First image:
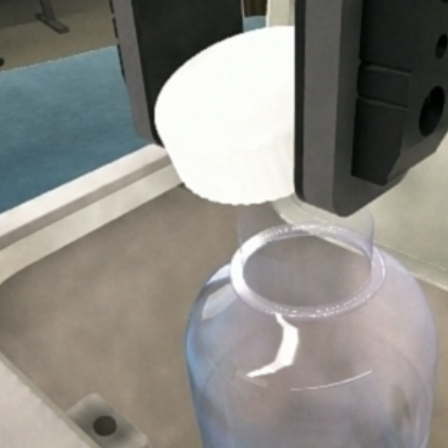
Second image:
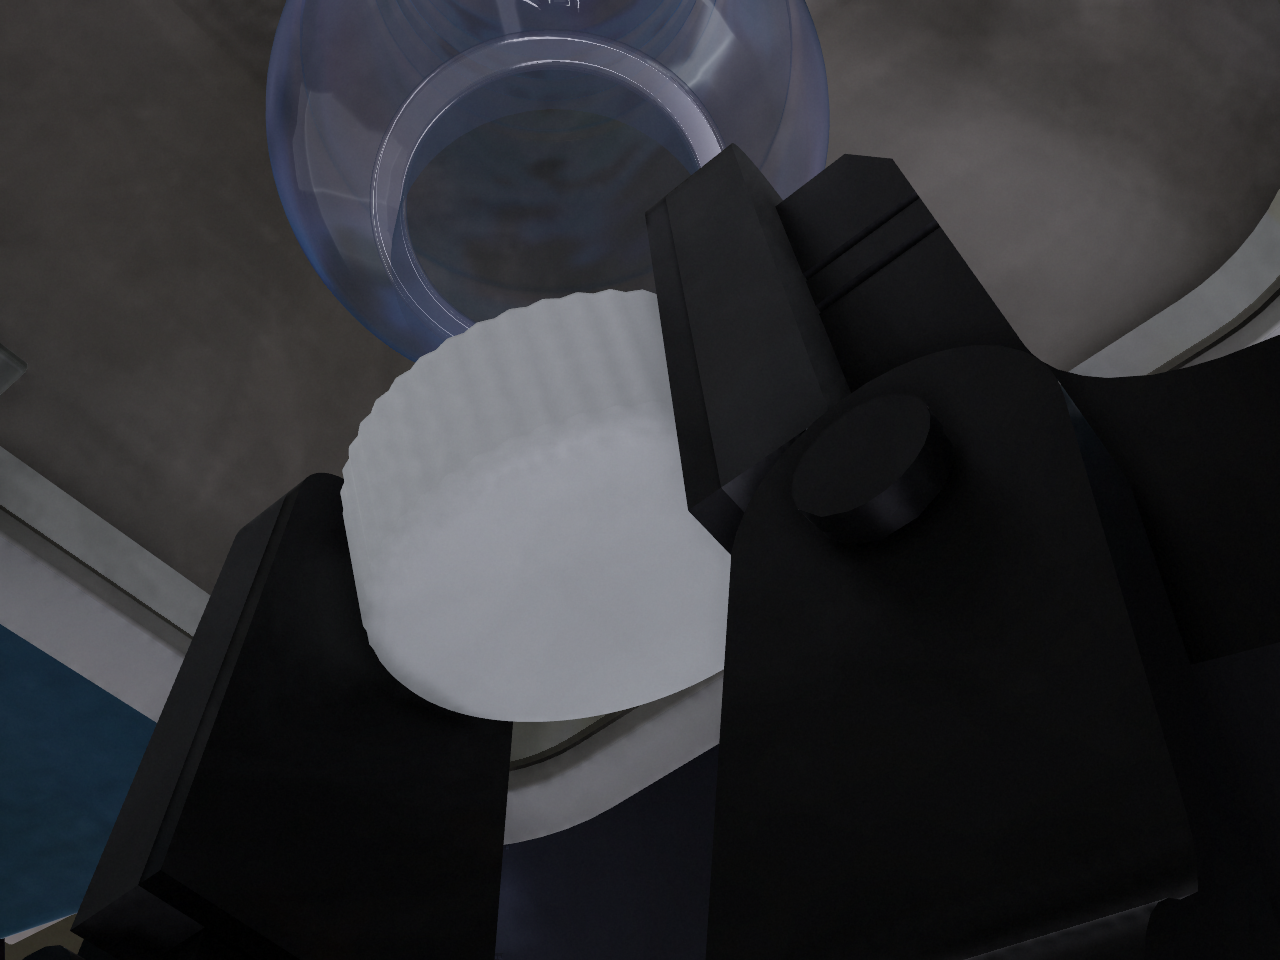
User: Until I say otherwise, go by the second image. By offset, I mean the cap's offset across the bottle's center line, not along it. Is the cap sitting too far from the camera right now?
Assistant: Yes
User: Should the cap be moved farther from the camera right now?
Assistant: No
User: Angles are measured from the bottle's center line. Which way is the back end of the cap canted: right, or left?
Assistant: It's canted right.
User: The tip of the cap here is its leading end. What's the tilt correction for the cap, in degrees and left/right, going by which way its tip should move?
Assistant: 11° right
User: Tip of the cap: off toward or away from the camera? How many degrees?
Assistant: Toward, 14°
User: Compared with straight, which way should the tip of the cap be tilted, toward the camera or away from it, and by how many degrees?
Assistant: Away from the camera, 14°
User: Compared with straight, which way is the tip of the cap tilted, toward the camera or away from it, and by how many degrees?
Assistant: Toward the camera, 14°
